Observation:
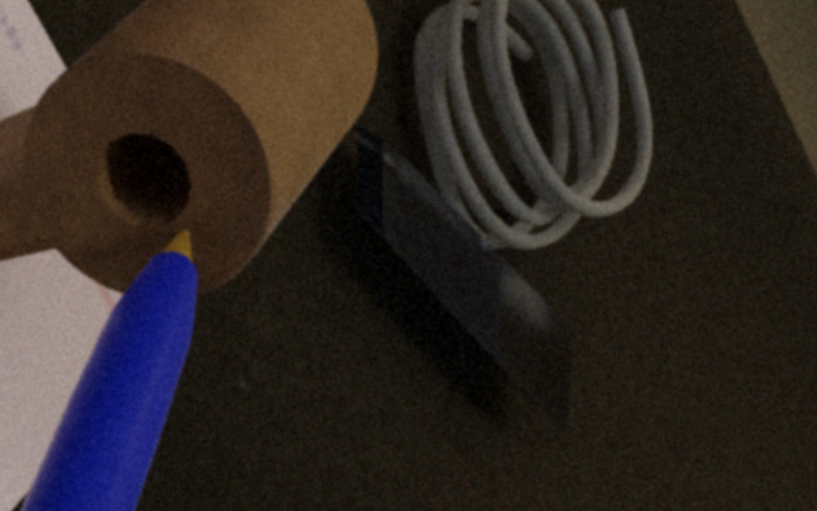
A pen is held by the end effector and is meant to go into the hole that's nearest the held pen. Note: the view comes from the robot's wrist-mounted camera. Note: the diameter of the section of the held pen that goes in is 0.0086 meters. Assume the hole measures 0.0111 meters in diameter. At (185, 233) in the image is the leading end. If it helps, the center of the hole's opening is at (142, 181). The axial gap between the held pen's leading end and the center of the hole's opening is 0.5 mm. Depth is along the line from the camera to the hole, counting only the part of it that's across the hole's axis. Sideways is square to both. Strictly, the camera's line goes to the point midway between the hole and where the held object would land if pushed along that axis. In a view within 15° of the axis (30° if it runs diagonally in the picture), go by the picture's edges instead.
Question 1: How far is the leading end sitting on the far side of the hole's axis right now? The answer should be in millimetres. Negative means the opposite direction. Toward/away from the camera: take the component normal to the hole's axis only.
1.1
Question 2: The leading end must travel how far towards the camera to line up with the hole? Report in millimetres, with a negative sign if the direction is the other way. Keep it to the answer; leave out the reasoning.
1.1
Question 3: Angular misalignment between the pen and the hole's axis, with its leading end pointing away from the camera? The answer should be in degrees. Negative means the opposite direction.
7
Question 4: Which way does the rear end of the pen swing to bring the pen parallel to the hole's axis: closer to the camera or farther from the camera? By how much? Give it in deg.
Farther, 7 degrees
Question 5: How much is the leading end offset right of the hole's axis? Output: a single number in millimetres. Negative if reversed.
7.4
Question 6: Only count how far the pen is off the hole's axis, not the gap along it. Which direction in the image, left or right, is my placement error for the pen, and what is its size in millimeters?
Right, 7.4 mm
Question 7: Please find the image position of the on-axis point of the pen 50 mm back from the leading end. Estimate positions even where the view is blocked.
(91, 472)
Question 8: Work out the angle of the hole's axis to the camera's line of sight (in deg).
31 degrees
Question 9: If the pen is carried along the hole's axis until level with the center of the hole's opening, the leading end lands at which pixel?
(186, 232)
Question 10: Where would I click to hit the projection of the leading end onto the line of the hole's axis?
(140, 183)
